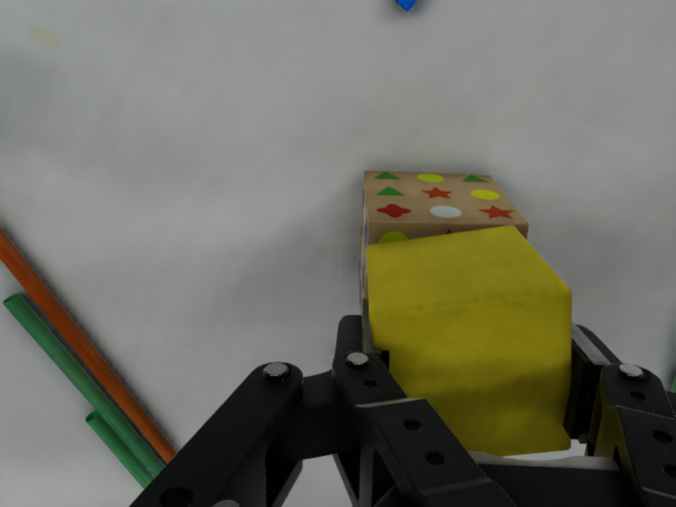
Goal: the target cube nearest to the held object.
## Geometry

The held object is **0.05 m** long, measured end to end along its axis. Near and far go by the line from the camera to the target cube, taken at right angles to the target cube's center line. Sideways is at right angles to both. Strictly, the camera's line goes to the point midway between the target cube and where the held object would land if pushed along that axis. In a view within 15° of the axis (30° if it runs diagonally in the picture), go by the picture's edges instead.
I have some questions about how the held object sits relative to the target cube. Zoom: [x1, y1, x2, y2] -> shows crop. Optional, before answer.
[250, 167, 590, 507]
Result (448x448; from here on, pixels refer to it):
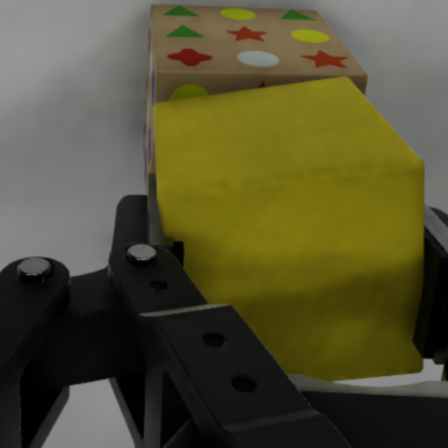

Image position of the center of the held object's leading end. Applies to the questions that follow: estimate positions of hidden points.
[257, 174]

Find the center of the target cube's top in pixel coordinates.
[252, 164]

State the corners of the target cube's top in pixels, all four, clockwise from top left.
[157, 71], [372, 76], [335, 246], [148, 242]

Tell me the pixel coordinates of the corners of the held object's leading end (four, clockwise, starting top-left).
[152, 101], [348, 74], [355, 243], [177, 263]

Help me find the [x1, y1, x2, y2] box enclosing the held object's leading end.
[152, 74, 355, 263]

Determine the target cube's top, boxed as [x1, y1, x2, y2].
[148, 71, 372, 246]

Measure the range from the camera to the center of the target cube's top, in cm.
18.7 cm

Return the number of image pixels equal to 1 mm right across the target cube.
3.7

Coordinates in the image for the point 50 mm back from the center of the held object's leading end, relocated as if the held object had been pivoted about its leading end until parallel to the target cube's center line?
[301, 309]

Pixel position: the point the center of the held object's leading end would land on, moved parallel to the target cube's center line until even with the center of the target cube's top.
[255, 167]

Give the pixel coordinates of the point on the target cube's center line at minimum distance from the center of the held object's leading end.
[255, 172]

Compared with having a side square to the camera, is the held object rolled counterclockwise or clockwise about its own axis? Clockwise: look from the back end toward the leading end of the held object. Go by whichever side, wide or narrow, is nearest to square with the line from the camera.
clockwise

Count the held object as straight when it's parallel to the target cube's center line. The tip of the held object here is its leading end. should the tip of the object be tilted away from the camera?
no

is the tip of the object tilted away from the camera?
yes

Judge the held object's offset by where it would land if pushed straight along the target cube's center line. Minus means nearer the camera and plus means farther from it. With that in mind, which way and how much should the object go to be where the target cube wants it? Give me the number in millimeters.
-1.0 mm

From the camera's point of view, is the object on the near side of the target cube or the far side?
The far side.

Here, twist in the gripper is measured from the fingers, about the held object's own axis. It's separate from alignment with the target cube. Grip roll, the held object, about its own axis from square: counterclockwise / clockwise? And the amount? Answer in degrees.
counterclockwise, 10°

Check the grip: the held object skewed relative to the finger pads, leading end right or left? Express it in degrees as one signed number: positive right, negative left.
0

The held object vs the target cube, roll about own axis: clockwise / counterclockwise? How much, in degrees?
counterclockwise, 11°

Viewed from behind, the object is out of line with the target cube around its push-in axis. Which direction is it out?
Counterclockwise
